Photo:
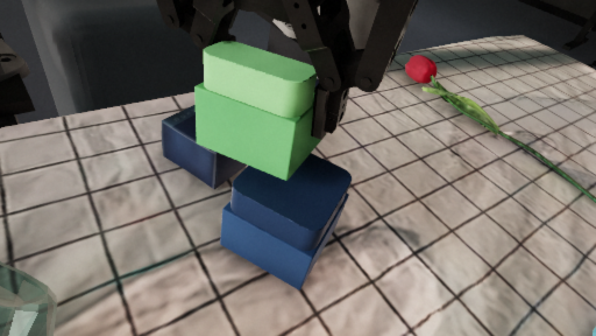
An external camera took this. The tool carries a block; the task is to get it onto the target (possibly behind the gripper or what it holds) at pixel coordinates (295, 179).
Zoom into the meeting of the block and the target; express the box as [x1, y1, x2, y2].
[130, 10, 410, 290]
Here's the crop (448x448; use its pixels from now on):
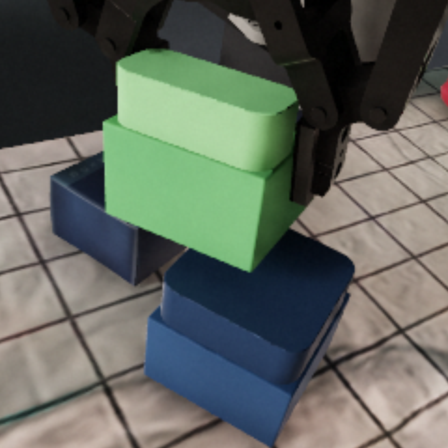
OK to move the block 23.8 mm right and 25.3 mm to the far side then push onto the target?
No. That move goes the wrong way. Tilt the block's top 3.1 degrees right and 5.5 degrees to the near side, pivoting on its leading end. Move the block 23.8 mm right and 25.3 mm to the near side. Then push it straight on.
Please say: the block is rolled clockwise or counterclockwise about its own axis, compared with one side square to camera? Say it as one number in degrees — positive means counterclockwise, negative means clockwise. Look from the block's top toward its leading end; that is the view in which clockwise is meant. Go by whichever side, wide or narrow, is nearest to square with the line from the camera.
-26.2
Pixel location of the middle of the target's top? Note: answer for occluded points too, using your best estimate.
[265, 270]
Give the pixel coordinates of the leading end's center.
[216, 205]
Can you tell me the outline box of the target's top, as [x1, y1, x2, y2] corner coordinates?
[153, 200, 362, 361]
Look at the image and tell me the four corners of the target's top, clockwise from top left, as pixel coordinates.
[153, 281], [235, 200], [362, 261], [303, 361]
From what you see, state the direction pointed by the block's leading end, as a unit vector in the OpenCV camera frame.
[-0.14, 0.79, 0.59]
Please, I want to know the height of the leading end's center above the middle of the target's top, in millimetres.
6.4
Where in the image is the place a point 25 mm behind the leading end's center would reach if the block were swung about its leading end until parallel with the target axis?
[225, 153]
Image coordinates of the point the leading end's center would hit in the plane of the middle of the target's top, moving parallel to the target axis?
[215, 217]
